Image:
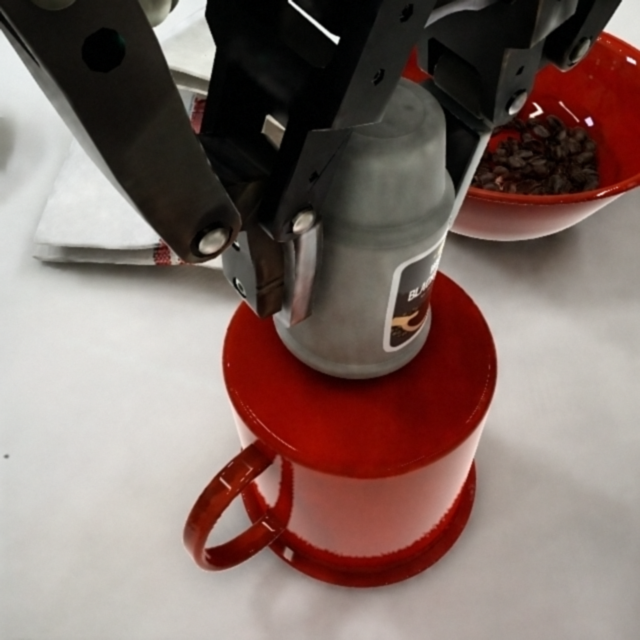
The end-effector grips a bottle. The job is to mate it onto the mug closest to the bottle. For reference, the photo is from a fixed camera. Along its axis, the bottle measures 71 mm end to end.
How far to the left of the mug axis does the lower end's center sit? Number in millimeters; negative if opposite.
3
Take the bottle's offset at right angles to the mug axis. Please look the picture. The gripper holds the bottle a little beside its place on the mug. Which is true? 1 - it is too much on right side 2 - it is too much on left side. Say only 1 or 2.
2
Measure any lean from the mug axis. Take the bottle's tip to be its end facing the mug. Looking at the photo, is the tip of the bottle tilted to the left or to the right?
To the left.
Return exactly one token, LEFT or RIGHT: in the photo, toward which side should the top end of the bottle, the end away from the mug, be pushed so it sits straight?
LEFT
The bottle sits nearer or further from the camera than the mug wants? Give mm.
Further, 8 mm.
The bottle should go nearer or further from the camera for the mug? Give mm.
Nearer, 8 mm.
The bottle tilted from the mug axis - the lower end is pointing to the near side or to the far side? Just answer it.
Far side
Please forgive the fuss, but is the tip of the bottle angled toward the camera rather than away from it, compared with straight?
No
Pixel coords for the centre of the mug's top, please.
(360, 342)
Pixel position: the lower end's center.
(350, 313)
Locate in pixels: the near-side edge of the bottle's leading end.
(346, 382)
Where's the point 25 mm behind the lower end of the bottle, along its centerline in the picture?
(357, 257)
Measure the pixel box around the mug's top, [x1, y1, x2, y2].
[227, 246, 496, 467]
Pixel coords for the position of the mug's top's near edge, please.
(353, 468)
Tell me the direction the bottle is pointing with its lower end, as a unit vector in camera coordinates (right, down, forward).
[-0.03, 0.57, 0.82]
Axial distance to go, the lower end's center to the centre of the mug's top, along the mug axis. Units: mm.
3 mm
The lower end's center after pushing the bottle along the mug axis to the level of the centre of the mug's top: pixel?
(350, 319)
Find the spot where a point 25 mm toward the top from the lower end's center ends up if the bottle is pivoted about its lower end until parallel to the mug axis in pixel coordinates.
(353, 253)
